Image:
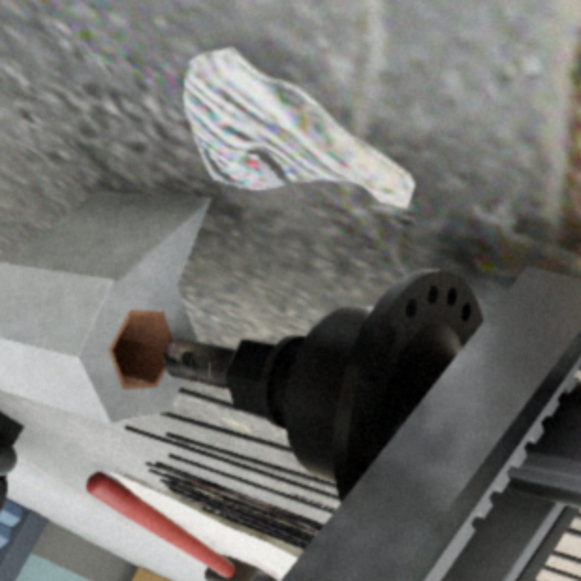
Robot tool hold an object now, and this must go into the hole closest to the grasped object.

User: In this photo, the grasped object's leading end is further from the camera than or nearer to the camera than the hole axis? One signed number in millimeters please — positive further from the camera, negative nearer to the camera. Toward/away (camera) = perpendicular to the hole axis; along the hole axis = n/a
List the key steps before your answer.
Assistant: Leading end at [174, 357], hole at [143, 349]
Gap along the axis ≈ 1.5 mm
Pushed straight in, it lands at [169, 356]
Its miss has a component of 26.8 px further from the camera
Scale that way ≈ 3.75 px/mm
Offset = 26.8 / 3.75 = 7.1 mm
Answer: 7.1

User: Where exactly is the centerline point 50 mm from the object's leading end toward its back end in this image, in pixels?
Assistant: [397, 404]

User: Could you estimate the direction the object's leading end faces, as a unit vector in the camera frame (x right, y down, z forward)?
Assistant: [-0.77, -0.18, 0.61]

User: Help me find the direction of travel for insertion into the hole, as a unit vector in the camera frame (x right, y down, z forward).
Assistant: [-0.78, -0.18, 0.60]

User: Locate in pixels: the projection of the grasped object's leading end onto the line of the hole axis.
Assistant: [148, 351]

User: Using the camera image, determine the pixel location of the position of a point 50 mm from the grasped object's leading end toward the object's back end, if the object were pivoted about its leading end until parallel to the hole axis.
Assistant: [398, 406]
